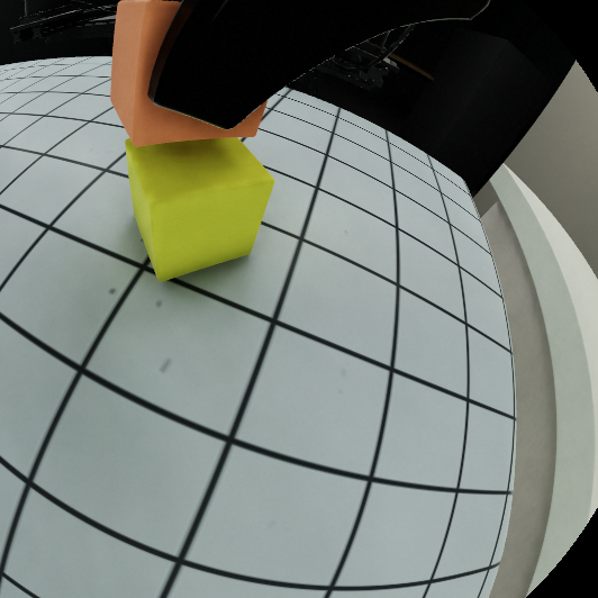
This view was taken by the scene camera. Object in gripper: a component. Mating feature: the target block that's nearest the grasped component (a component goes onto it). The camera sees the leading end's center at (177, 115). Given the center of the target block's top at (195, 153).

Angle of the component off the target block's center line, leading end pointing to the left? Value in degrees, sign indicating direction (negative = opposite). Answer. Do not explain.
4

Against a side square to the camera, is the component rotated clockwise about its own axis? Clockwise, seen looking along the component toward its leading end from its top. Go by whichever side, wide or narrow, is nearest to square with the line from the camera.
No
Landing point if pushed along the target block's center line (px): (176, 137)
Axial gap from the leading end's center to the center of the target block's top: 7.8 mm
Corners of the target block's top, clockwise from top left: (123, 137), (226, 122), (278, 180), (149, 206)
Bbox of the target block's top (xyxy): [123, 122, 278, 206]

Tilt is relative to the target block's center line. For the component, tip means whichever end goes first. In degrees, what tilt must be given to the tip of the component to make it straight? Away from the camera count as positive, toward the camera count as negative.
+3°

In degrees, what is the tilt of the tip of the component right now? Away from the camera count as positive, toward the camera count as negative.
-3°

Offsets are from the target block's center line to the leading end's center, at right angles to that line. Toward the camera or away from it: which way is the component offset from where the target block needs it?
Away

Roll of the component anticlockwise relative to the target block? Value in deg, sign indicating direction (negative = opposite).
3
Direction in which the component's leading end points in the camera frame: [-0.25, 0.51, 0.82]

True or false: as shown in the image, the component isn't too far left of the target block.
False
